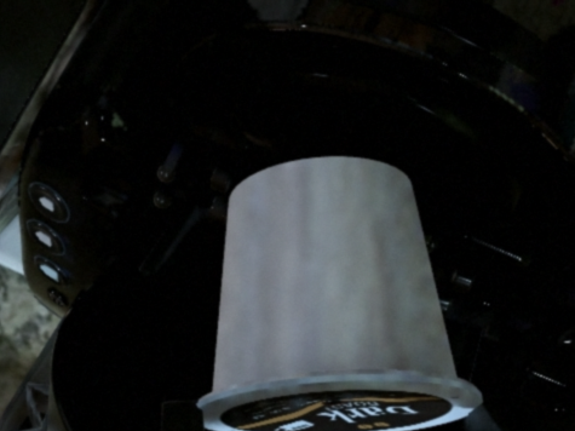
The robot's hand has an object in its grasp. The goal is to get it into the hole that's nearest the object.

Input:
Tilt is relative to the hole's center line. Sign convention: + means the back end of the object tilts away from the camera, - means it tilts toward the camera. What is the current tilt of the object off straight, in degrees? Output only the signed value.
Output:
-4
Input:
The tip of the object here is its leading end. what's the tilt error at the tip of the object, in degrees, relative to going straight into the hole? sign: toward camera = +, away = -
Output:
-4°
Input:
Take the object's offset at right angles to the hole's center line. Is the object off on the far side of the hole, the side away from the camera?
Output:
No
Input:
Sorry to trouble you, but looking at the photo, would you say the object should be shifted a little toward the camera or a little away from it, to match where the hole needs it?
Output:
away
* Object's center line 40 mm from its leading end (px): (334, 398)
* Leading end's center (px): (319, 198)
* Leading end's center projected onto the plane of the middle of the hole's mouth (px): (352, 125)
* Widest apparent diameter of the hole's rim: 217 px
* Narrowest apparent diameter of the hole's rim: 95 px
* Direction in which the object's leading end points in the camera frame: [-0.02, -0.95, 0.32]
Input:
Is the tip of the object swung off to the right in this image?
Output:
No.
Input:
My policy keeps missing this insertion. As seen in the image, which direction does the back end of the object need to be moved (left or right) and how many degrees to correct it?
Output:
Left, 26 degrees
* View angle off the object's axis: 66 degrees
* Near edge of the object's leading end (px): (333, 156)
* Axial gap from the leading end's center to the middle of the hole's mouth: 17.4 mm
